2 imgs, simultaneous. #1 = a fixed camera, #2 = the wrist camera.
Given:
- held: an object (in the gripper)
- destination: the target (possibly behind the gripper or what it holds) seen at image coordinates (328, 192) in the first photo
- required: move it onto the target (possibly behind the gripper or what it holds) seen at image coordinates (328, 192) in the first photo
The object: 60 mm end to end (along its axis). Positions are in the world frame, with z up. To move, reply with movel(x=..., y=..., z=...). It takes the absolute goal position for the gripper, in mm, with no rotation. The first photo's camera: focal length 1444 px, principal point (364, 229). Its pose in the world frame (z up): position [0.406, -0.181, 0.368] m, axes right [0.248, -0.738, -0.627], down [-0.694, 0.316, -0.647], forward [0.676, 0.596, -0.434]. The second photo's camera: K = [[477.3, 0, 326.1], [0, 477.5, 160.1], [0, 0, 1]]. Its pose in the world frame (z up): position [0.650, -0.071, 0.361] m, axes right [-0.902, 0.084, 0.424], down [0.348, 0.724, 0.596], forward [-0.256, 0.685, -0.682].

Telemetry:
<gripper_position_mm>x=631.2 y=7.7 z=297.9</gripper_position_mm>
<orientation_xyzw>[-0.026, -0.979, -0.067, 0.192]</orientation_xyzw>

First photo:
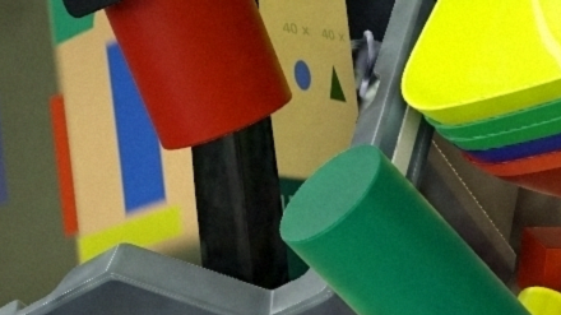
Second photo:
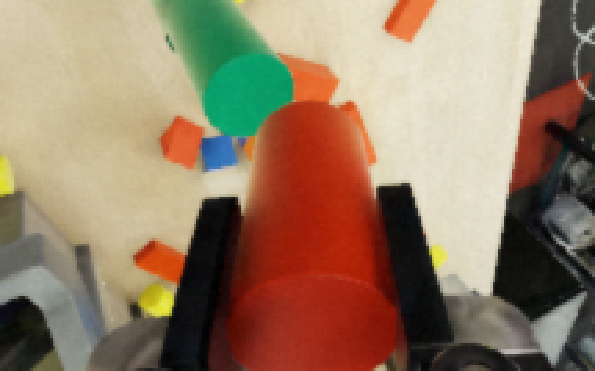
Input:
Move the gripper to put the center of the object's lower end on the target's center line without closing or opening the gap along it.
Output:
movel(x=637.8, y=6.8, z=297.9)
